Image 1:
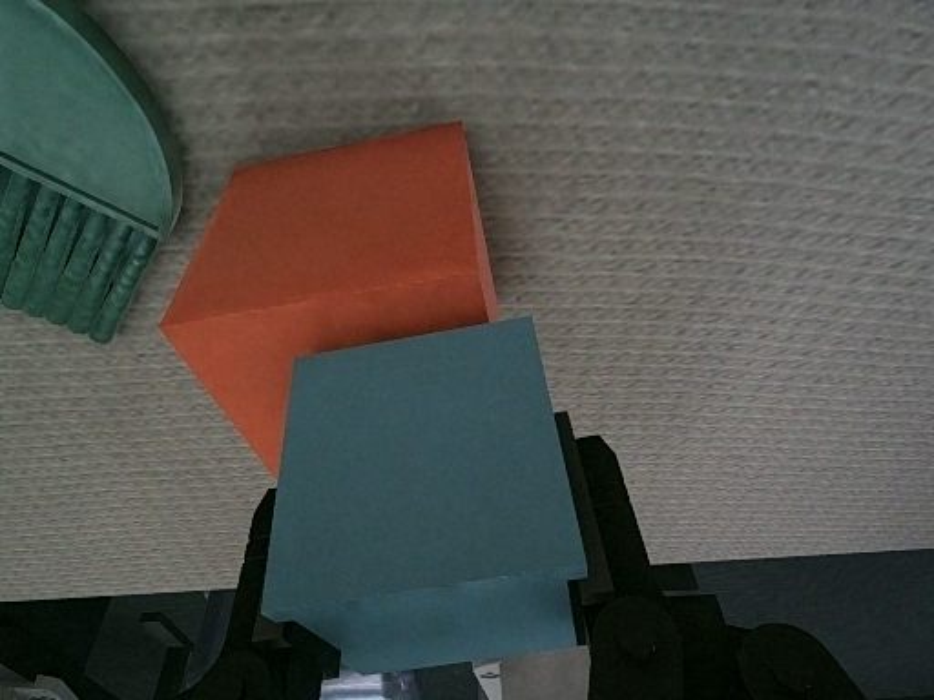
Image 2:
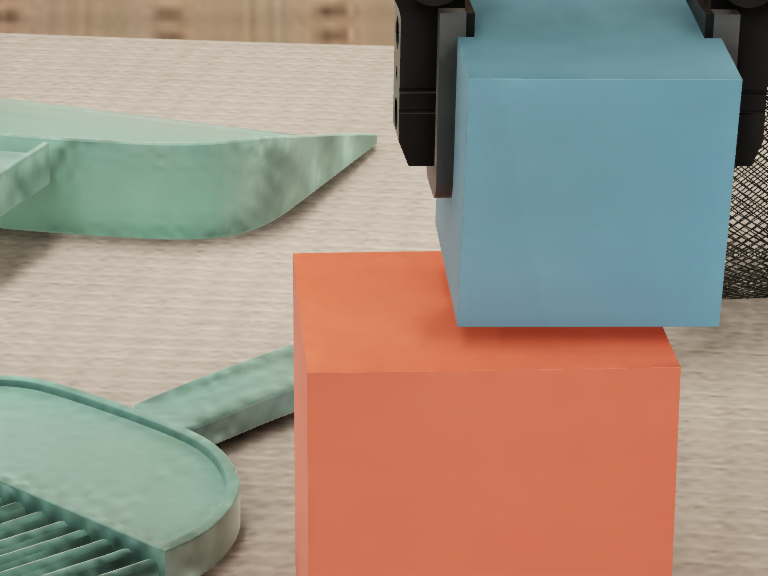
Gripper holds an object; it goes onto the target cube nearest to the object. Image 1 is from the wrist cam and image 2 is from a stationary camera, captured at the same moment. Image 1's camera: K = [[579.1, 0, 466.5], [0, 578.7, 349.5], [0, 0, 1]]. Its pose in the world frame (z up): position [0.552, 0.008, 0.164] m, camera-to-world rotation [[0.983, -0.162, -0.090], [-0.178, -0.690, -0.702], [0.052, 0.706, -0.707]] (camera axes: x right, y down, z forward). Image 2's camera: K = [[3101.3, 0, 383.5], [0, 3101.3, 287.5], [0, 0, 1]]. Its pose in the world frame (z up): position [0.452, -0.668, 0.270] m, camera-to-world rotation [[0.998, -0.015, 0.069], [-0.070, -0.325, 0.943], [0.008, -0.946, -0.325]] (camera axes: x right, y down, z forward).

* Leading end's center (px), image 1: (436, 404)
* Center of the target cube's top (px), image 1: (364, 403)
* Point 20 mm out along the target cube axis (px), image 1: (357, 471)
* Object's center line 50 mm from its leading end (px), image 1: (451, 630)
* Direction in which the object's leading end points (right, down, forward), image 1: [-0.09, -0.76, 0.64]
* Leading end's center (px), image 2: (572, 273)
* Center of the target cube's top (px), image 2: (476, 305)
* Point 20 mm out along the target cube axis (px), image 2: (478, 208)
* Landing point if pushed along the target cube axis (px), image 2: (571, 300)
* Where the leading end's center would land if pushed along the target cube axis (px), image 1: (436, 386)
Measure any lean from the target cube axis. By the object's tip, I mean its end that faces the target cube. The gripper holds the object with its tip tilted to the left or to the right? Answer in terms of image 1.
The tip is tilted to the left.
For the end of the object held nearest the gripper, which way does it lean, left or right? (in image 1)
right
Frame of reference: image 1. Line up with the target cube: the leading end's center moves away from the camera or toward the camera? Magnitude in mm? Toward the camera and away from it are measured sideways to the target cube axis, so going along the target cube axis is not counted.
Away, 7.3 mm
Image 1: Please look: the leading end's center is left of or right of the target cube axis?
Right
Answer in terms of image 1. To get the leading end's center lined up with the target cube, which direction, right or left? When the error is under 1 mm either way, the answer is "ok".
Left
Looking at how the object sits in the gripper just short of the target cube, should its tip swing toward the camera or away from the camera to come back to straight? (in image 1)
Its tip should swing 4.7° away from the camera.
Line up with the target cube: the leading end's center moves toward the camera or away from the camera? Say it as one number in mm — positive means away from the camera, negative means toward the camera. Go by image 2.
-4.3
